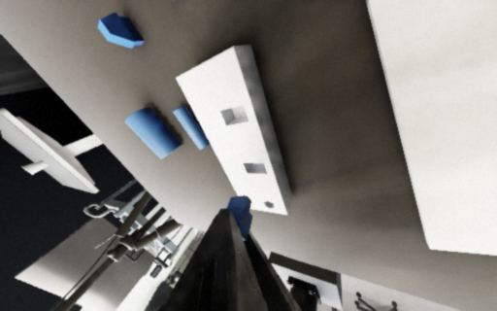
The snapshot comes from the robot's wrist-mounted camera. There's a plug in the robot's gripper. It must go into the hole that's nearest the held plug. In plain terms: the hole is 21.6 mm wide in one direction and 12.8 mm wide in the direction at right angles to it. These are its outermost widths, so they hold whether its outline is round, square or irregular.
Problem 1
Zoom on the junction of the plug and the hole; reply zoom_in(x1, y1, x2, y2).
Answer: zoom_in(210, 130, 310, 230)
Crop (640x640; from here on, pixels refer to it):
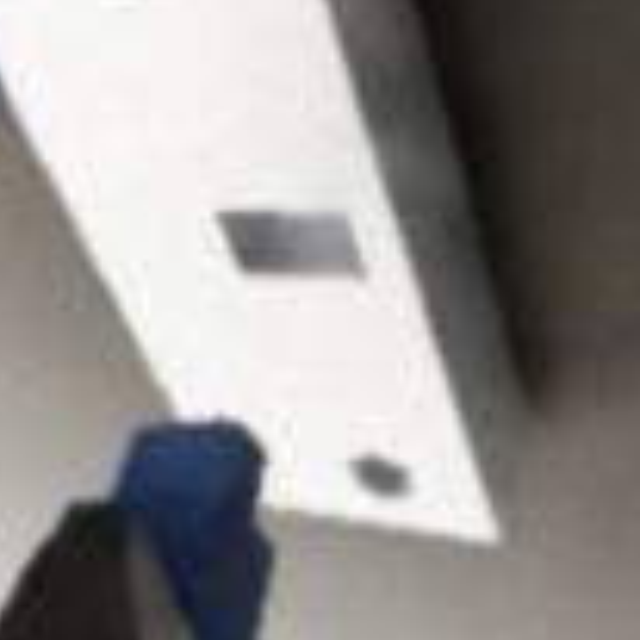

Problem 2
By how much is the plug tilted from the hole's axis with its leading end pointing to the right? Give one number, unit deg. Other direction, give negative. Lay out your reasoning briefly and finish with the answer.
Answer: Leading end at [194, 442]
10 mm back along its center line: [171, 520]
If it were straight, that would be at [154, 513]
The difference has a component of 17.8 px to the right
At about 9.11 px/mm, that's 17.8 / 9.11 = 2.0 mm
Its back end leans asin(2.0 / 10) = 12° that way, so its leading end points to the left
Answer: -12

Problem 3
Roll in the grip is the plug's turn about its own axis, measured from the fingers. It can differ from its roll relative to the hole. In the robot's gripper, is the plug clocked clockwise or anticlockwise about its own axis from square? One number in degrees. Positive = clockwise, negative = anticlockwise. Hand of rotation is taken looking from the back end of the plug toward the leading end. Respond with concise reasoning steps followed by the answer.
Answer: Across its leading end, its midline runs from [139, 448] to [254, 435]
Square in the fingers, that would run from [144, 453] to [249, 430]
So it's rolled about 7° clockwise
Answer: +7

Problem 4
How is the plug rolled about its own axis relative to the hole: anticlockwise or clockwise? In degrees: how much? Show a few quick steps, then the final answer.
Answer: Across its leading end, its midline runs from [139, 448] to [254, 435]
Matched to the hole, that would run from [135, 443] to [257, 440]
So it's rolled about 7° anticlockwise
Answer: anticlockwise, 7°

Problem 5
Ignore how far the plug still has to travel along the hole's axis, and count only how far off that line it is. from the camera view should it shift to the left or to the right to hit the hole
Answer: to the left

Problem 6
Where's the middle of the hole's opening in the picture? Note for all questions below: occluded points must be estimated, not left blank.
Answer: [289, 244]

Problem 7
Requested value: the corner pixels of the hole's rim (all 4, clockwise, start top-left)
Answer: [212, 211], [344, 208], [369, 279], [241, 276]

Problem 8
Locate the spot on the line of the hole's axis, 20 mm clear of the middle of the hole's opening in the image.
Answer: [233, 341]

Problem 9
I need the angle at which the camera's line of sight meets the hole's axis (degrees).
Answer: 47°

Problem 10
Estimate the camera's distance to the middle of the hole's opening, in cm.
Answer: 13.6 cm

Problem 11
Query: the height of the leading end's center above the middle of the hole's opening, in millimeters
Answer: 35.5 mm

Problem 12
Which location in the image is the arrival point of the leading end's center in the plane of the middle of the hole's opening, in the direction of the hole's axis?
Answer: [302, 250]

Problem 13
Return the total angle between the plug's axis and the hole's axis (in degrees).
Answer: 11°
